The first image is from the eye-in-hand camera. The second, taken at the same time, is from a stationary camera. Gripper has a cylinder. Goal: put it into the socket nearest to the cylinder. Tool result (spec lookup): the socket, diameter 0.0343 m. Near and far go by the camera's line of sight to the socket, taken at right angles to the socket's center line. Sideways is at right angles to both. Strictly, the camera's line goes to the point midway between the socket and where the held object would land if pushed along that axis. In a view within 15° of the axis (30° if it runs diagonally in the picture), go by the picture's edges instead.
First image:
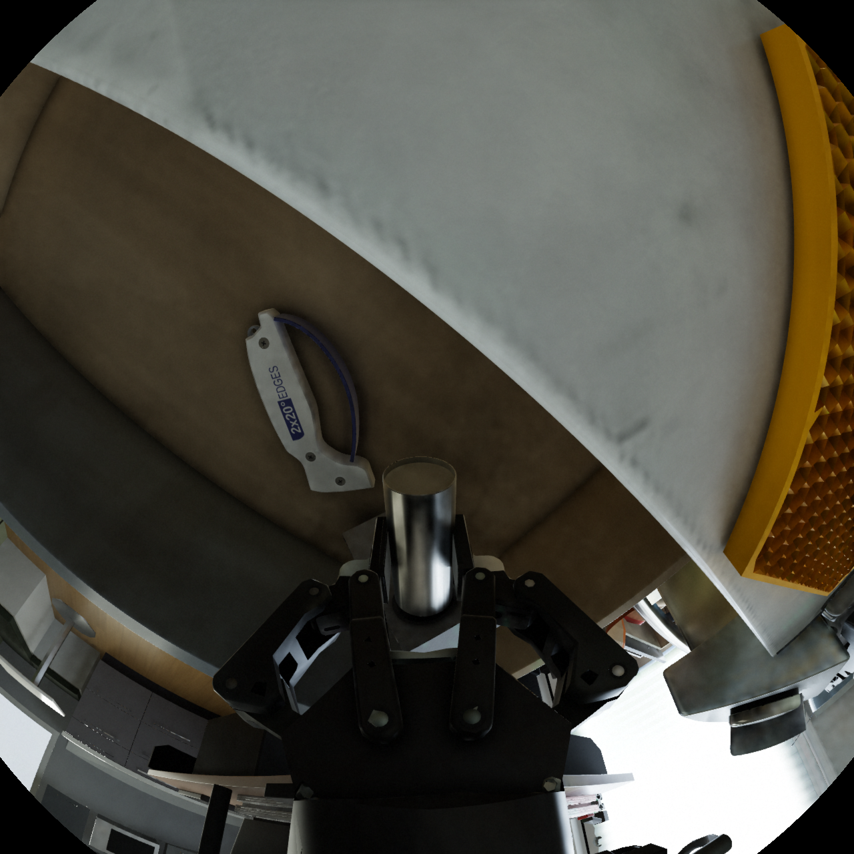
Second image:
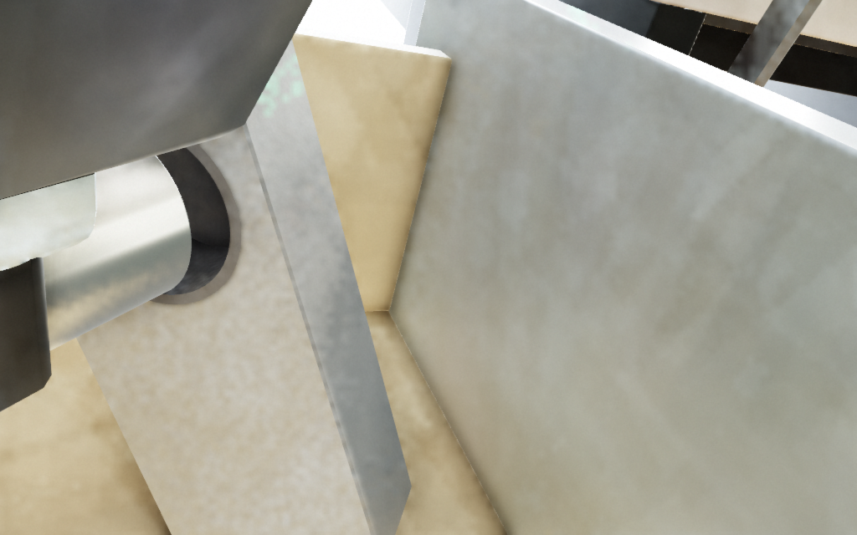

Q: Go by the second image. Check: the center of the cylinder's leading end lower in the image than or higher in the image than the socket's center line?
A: higher
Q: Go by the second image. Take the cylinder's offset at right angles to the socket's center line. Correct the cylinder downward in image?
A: Yes
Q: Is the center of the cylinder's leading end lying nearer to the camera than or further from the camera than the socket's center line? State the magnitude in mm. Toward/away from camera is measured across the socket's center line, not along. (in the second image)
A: 1 mm nearer
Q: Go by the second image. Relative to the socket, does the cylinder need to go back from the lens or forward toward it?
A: Back from the lens, 1 mm.
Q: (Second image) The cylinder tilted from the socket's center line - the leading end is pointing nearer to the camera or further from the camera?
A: nearer
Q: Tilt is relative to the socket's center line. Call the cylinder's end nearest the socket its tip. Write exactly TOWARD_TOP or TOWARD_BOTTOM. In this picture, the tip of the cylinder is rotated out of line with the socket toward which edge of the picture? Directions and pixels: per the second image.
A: TOWARD_BOTTOM
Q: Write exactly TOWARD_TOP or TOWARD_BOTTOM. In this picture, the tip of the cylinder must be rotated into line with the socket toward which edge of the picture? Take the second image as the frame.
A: TOWARD_TOP
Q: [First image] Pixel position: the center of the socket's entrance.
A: (425, 596)
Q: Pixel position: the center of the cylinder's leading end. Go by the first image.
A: (423, 594)
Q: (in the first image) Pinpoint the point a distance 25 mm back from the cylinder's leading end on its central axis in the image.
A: (422, 562)
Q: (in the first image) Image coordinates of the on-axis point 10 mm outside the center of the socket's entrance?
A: (420, 585)
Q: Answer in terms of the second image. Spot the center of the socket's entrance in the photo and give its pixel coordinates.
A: (144, 213)
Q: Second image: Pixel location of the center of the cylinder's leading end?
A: (126, 212)
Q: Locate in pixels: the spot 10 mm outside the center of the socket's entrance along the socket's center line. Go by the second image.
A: (109, 234)
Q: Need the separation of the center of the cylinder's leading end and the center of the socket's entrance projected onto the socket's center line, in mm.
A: 5
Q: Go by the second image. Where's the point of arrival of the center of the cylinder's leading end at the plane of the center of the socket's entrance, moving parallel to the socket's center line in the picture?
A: (143, 202)
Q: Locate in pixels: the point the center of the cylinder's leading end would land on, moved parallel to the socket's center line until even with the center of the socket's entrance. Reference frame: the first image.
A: (425, 599)
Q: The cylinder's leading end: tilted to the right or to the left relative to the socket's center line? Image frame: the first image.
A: left
